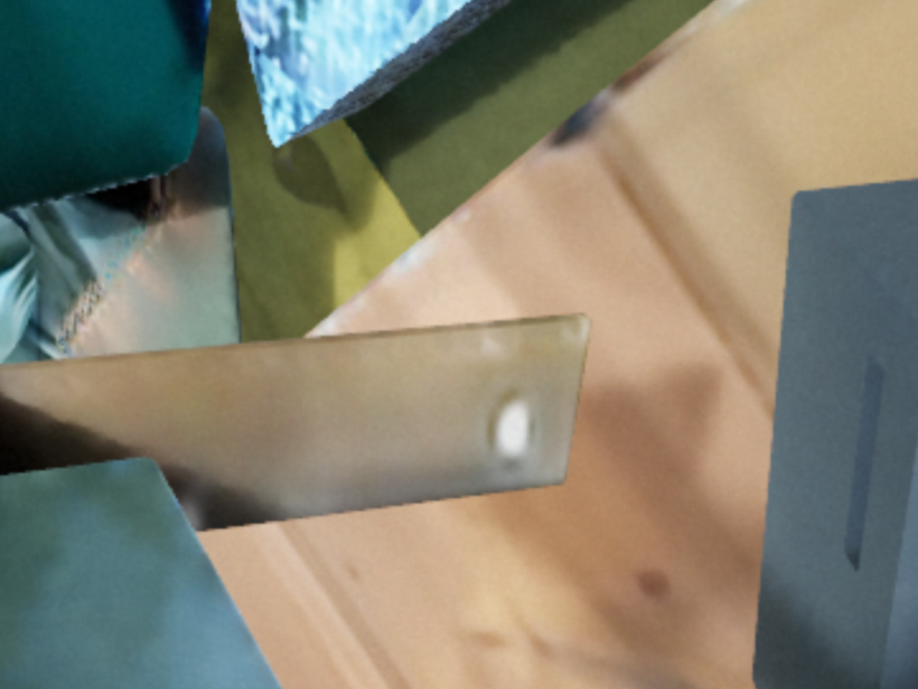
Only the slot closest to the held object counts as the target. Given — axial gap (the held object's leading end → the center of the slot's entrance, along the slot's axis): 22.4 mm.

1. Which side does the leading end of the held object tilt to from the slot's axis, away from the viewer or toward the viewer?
away
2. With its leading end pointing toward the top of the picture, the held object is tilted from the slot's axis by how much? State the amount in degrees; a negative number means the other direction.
+1
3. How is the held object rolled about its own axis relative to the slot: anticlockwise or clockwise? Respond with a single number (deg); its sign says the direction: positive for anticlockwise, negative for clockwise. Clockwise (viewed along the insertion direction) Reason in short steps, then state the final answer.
Across its leading end, its midline runs from (561, 481) to (589, 314)
Matched to the slot, that would run from (562, 481) to (589, 314)
So it's rolled about 0°
Final answer: 0
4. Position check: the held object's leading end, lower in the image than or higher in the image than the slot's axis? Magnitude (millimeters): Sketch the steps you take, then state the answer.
Leading end at (575, 401), slot at (863, 466)
Gap along the axis ≈ 22.4 mm
Pushed straight in, it lands at (802, 382)
Its miss has a component of 87.9 px toward the top of the picture
Scale that way ≈ 10.6 px/mm
Offset = 87.9 / 10.6 = 8.3 mm
Final answer: 8.3 mm higher
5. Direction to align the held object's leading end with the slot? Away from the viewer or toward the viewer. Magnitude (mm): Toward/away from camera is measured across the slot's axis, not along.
15.8 mm toward
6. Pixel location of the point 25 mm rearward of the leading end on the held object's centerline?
(345, 421)
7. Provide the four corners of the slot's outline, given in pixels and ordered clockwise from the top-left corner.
(868, 351), (884, 370), (857, 574), (843, 551)
